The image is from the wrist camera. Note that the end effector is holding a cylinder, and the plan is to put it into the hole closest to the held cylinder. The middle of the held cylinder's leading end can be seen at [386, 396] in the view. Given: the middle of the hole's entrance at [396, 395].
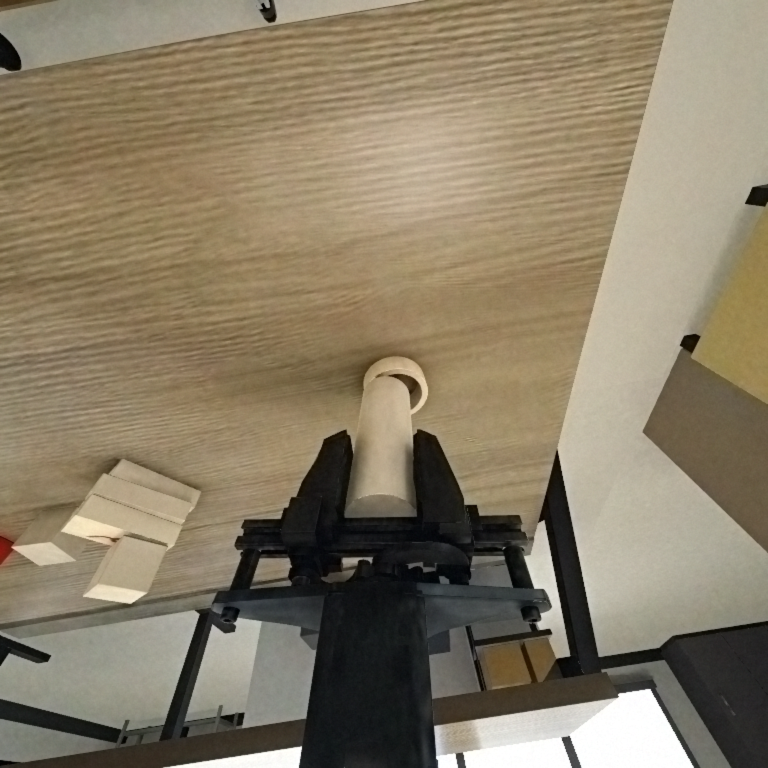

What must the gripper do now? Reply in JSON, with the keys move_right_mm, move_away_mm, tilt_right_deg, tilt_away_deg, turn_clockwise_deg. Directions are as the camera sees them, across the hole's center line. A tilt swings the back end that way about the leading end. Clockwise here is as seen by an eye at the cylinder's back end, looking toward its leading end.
{"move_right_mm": 6.5, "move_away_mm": 2.9, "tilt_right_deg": 6, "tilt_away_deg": 7, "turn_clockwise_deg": 0}
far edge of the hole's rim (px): [399, 414]
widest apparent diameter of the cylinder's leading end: 46 px
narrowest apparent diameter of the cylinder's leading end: 39 px
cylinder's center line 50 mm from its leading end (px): [383, 450]
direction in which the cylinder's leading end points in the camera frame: [0.03, -0.49, 0.87]
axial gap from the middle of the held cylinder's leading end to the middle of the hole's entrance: 3.0 mm
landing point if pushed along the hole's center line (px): [385, 393]
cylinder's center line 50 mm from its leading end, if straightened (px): [395, 458]
